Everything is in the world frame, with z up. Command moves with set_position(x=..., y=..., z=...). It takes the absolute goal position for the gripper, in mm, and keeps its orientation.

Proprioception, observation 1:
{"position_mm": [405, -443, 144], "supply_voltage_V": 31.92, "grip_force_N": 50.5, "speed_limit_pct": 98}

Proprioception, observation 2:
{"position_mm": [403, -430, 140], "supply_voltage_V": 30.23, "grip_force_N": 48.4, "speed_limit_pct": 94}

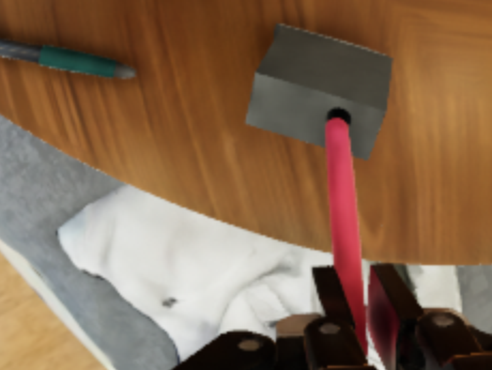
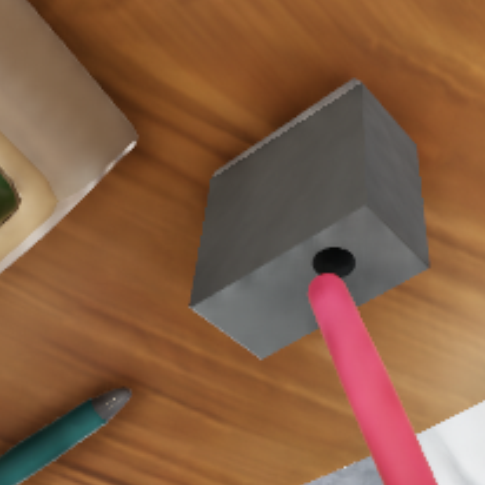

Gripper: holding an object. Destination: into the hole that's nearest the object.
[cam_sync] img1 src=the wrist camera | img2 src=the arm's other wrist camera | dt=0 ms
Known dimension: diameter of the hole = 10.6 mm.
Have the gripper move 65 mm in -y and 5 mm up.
set_position(x=403, y=-495, z=145)
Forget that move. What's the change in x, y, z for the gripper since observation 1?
[-2, 13, -4]
